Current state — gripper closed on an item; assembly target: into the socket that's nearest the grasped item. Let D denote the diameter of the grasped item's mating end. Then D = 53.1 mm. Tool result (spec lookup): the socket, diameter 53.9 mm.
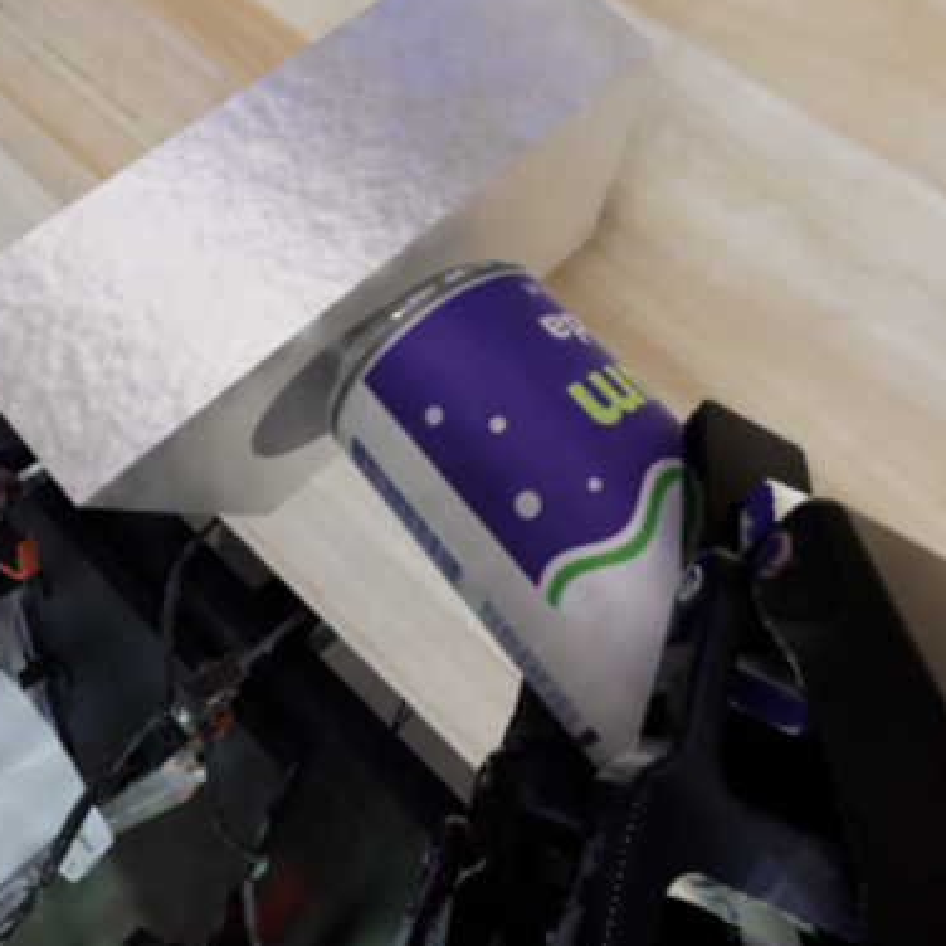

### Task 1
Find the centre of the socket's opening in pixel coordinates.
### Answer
[358, 373]

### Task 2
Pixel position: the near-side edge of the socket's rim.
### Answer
[325, 348]

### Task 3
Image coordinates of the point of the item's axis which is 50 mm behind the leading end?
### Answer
[581, 515]

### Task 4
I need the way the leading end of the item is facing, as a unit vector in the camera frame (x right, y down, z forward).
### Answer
[-0.67, -0.67, 0.30]

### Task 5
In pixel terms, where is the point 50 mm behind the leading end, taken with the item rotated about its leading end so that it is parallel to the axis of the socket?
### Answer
[584, 513]

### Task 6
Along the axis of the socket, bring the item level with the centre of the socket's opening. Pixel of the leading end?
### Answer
[403, 319]

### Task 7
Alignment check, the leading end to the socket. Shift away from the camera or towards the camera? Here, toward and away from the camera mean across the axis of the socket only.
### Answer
Away

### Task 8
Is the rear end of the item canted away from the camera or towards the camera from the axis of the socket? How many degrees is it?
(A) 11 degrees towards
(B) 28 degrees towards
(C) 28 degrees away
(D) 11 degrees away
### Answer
A

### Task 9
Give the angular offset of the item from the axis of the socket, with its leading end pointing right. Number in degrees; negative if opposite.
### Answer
1
